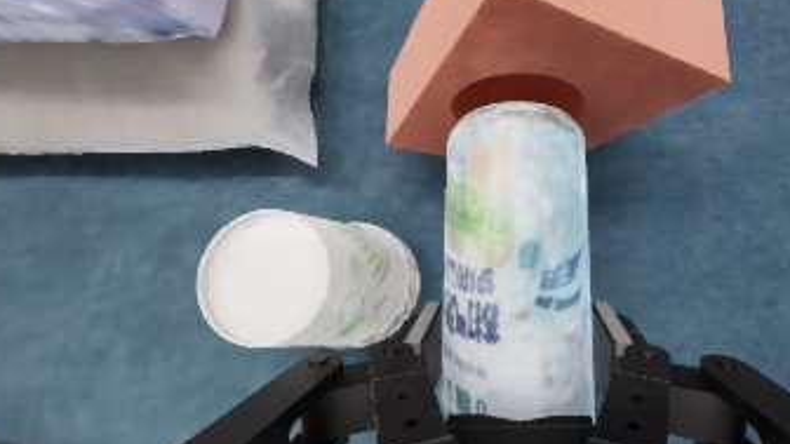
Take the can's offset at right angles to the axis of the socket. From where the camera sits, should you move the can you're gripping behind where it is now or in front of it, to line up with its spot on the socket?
Behind
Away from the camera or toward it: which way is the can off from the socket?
toward
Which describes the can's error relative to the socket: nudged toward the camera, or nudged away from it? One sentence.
It's nudged toward the camera.
